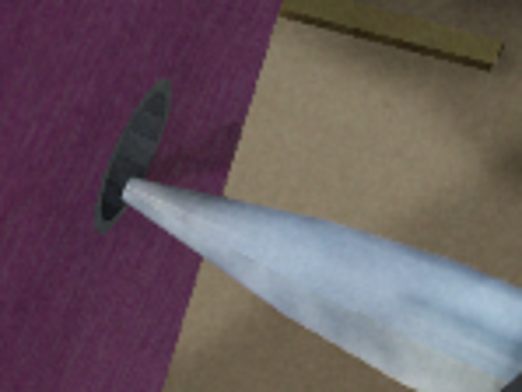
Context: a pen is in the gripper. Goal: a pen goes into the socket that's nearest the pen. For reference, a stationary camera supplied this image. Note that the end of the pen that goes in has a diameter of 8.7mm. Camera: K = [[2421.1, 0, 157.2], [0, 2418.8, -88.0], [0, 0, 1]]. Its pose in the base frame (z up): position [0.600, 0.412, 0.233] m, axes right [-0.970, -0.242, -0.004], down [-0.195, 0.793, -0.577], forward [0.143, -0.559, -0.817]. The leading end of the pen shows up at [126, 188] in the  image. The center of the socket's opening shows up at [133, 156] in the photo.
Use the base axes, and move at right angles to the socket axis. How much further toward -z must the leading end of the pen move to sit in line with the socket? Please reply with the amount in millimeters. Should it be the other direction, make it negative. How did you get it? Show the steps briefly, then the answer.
Move toward the bottom of the picture ≈ -2.1 mm, along [0.20, 0.88, -0.44]
Move further from the camera ≈ -0.2 mm, along [-0.10, -0.43, -0.90]
z: -2.1 × -0.44 + -0.2 × -0.9 = 1.1 mm
=> -1.1
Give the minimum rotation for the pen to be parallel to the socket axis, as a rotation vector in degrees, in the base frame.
[1, 4, -3]
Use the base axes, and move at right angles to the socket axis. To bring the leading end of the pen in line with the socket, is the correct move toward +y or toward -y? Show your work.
Move toward the bottom of the picture ≈ -2.1 mm, along [0.20, 0.88, -0.44]
Move further from the camera ≈ -0.2 mm, along [-0.10, -0.43, -0.90]
y: -2.1 × 0.88 + -0.2 × -0.43 = -1.8 mm
=> -y
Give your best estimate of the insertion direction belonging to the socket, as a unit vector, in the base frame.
[0.97, -0.23, 0.00]
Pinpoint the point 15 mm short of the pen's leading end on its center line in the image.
[332, 278]
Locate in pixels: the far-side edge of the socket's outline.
[148, 163]
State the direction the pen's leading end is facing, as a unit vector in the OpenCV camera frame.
[-0.91, -0.38, 0.18]
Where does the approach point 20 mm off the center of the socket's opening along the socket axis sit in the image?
[406, 278]
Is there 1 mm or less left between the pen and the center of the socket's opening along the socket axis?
Yes
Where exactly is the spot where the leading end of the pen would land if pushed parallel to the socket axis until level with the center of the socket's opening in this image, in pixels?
[121, 185]
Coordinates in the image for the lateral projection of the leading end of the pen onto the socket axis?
[139, 158]
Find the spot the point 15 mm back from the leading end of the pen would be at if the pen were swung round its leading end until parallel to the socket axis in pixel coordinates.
[330, 279]
